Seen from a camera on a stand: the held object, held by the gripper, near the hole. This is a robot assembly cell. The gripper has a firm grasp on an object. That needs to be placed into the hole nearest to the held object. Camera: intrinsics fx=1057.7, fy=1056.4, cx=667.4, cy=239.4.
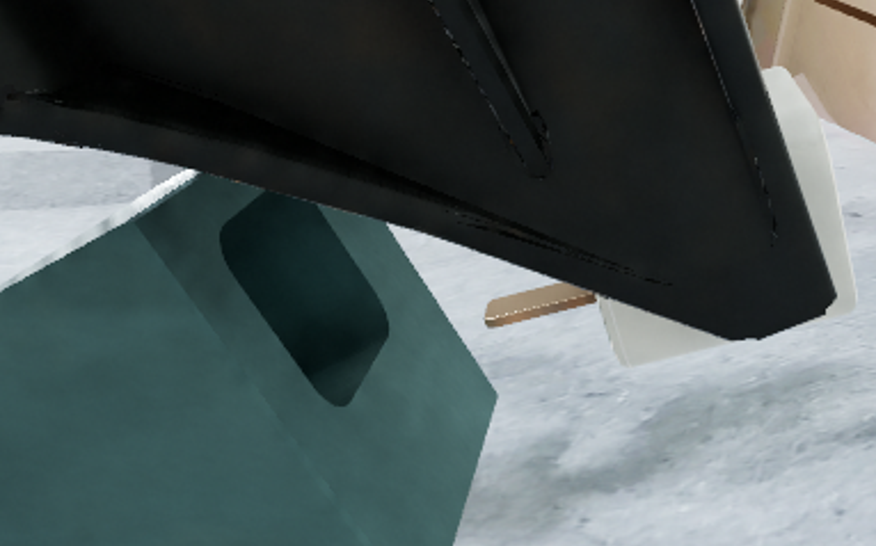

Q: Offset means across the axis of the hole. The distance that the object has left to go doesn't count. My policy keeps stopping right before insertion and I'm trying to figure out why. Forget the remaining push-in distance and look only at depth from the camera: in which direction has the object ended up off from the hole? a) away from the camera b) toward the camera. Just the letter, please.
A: a
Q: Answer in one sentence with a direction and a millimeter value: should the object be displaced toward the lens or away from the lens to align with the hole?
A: It should be displaced 3.4 mm toward the lens.
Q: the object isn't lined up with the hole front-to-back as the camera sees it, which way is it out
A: back, away from the camera
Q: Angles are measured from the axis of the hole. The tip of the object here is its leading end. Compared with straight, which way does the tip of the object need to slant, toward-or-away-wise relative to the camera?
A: Away from the camera
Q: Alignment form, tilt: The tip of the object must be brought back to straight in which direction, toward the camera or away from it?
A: The tip must be brought back 4.9° away from the camera.
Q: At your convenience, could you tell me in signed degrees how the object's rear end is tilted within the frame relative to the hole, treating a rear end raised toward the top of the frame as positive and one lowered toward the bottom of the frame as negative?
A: -13.2°
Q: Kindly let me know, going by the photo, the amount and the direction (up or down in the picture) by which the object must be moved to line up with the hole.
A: Up, 7.3 mm
